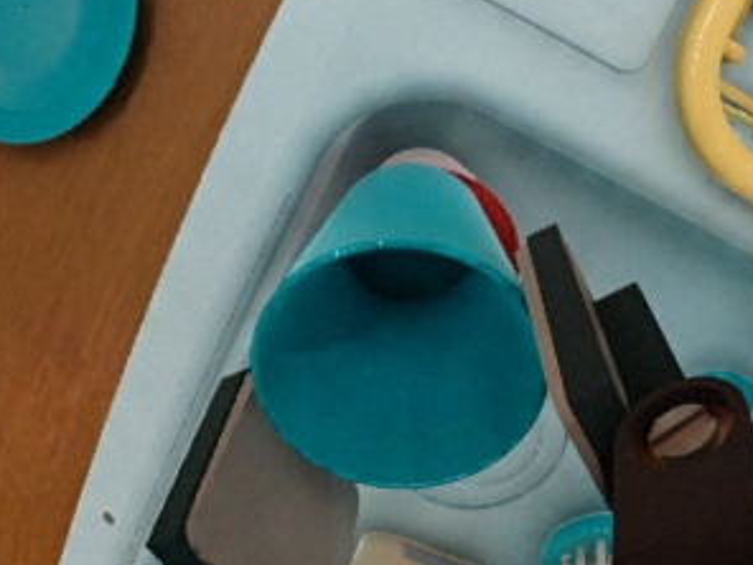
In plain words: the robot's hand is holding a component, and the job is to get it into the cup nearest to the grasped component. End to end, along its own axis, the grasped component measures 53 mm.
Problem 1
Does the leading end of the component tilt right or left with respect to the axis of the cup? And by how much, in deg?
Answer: right, 2°
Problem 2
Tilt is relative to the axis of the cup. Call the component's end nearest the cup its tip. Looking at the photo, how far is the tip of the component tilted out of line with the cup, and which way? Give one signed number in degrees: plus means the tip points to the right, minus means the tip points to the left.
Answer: 2°
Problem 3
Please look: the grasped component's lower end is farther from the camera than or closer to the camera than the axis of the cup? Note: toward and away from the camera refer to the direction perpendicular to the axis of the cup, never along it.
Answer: closer
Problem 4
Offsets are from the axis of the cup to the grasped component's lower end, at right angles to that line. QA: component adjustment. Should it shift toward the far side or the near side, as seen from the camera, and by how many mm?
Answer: Far side, 8 mm
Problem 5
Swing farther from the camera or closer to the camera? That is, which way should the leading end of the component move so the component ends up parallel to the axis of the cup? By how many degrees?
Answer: farther, 5°
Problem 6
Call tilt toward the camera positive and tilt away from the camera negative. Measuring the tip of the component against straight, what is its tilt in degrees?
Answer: +5°
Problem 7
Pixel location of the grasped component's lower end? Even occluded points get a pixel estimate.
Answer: (410, 234)
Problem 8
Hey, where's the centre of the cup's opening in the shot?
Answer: (423, 263)
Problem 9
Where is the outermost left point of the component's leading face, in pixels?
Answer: (334, 235)
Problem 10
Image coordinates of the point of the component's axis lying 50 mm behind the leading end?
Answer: (400, 366)
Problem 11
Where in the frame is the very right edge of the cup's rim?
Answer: (515, 260)
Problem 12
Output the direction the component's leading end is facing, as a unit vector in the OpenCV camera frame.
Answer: [0.05, -0.26, 0.96]
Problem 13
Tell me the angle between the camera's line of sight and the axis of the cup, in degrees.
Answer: 19°
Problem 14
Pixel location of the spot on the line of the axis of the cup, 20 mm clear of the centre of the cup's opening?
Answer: (425, 298)
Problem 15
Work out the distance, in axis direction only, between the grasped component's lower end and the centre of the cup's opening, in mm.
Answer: 4 mm
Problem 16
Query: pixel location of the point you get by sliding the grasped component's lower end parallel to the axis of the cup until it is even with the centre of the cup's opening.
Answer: (410, 229)
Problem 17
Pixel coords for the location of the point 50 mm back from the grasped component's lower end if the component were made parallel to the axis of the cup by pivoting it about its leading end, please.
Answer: (409, 339)
